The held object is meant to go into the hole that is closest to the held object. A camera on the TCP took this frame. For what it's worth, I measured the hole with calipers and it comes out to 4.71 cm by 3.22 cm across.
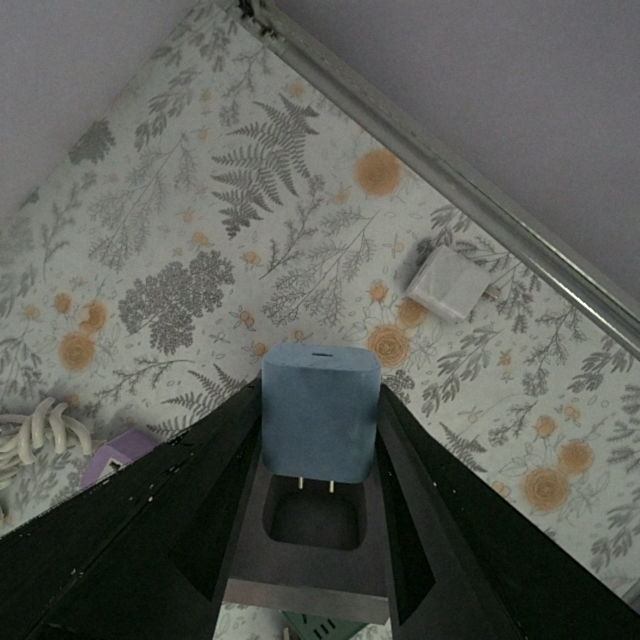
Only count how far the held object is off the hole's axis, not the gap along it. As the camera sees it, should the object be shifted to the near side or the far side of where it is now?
the far side

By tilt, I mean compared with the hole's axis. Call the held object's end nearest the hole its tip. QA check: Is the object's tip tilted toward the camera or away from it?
The tip is tilted 18° toward the camera.

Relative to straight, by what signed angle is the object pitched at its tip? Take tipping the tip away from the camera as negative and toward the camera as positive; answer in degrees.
+18°

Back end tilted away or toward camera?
away
